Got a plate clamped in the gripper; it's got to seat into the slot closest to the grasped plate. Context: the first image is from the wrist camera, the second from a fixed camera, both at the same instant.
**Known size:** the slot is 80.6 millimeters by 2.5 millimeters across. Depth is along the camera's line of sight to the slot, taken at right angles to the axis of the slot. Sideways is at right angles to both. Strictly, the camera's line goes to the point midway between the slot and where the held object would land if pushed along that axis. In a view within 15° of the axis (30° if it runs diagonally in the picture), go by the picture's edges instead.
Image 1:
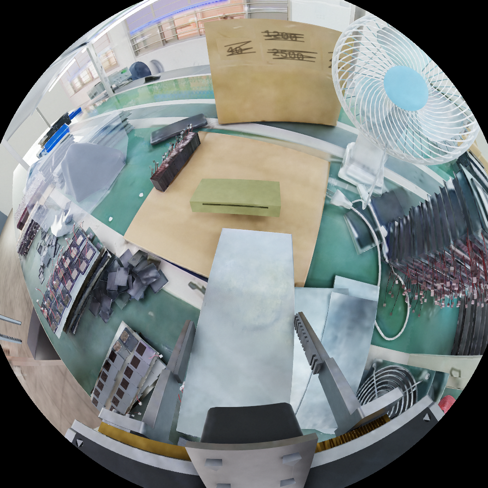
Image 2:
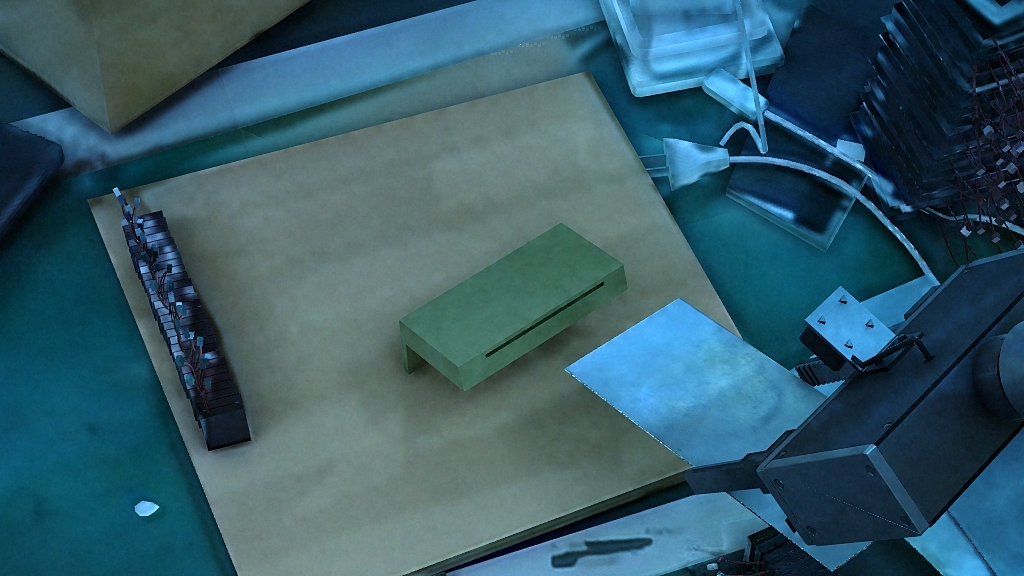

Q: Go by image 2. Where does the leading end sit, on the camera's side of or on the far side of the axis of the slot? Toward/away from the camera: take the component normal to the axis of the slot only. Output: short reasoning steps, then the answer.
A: Image 2: leading end at (623, 333), slot at (545, 319)
Image 1: leading end at (257, 231), slot at (234, 205)
Let g be the gap along the axis, d the offset away from image 2's camera, and s the offset downward in image 2
s ≈ -18.0 mm
In image 2 it looks 37.8 mm out along the axis: 0.74 g + 0.68 d + 0.01 s = 37.8
In image 1 it looks 31.4 mm across the axis (right is positive): 0.71 d - 0.7 s = 31.4
Solving: g = 27.0 mm, d = 26.5 mm
=> Far side
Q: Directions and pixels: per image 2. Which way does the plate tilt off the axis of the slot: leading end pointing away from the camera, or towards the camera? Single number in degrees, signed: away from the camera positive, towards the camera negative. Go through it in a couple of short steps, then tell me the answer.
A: Leading end at (623, 333)
50 mm back along its center line: (682, 375)
If it were straight, that would be at (683, 375)
The difference has a component of 0.5 px towards the camera
At about 1.21 px/mm, that's 0.5 / 1.21 = 0.4 mm
Its back end leans asin(0.4 / 50) = 0° that way
=> 0
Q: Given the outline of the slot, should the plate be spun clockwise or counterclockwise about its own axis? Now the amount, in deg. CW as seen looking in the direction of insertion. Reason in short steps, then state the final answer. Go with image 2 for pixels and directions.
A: Across its leading end, its midline runs from (564, 369) to (679, 298)
Matched to the slot, that would run from (564, 369) to (679, 297)
So it's rolled about 1° clockwise
=> Counterclockwise, 1°
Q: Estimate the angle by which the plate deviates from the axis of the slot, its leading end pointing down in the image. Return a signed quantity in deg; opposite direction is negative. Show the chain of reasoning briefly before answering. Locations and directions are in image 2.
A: Leading end at (623, 333)
50 mm back along its center line: (682, 375)
If it were straight, that would be at (683, 375)
The difference has a component of 0.4 px down in the image
At about 1.93 px/mm, that's 0.4 / 1.93 = 0.2 mm
Its back end leans asin(0.2 / 50) = 0° that way
=> 0
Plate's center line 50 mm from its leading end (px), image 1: (252, 268)
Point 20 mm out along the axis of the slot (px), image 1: (231, 216)
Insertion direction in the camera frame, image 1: [0.12, -0.76, 0.63]
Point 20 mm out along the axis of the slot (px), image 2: (568, 335)
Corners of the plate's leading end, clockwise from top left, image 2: (564, 368), (679, 297), (679, 299), (565, 370)
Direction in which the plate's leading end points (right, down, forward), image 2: [-0.58, -0.42, 0.70]
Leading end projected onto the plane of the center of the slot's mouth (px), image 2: (591, 311)
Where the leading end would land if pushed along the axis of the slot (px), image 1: (258, 215)
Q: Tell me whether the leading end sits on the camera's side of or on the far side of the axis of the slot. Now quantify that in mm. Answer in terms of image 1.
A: Far side, 9.2 mm
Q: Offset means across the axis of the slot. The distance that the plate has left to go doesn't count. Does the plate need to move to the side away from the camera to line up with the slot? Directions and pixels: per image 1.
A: No
